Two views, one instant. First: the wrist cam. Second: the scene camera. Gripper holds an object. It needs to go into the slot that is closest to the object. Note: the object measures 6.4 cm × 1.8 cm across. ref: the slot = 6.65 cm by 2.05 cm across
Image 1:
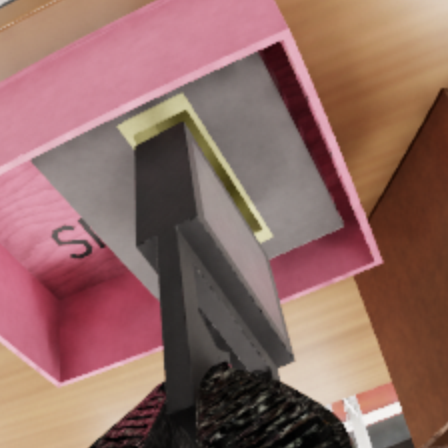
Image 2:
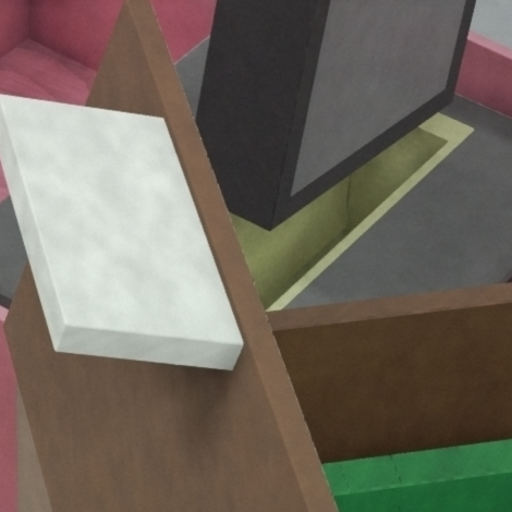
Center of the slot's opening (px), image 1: (202, 186)
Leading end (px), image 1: (205, 204)
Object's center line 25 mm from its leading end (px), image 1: (213, 250)
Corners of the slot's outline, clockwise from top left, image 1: (131, 136), (186, 109), (263, 229), (216, 250)
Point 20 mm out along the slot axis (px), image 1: (211, 226)
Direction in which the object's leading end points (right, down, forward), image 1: [-0.09, -0.58, 0.81]
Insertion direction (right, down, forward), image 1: [-0.14, -0.70, 0.70]
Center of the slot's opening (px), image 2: (304, 208)
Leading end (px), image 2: (322, 144)
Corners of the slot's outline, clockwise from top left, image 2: (150, 279), (357, 99), (449, 141), (247, 327)
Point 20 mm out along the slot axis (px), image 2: (312, 119)
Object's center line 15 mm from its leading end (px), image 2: (338, 71)
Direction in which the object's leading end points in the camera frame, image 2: [-0.18, 0.80, 0.57]
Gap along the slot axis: 12.7 mm
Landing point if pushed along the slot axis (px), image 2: (317, 200)
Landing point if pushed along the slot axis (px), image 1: (200, 180)
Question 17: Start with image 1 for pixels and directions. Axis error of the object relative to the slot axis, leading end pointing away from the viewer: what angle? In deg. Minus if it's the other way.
9
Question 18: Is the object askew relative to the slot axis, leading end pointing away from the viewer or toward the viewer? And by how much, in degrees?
9° away
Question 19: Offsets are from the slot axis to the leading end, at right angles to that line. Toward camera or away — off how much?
3.3 mm toward the camera.
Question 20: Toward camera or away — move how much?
3.3 mm away from the camera.
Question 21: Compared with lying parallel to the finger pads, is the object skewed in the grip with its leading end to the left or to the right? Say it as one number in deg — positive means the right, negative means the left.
1
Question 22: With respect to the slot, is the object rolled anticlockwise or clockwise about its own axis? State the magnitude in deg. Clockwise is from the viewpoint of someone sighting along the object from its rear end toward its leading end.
1° anticlockwise
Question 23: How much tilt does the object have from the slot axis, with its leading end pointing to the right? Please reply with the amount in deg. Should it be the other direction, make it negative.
1
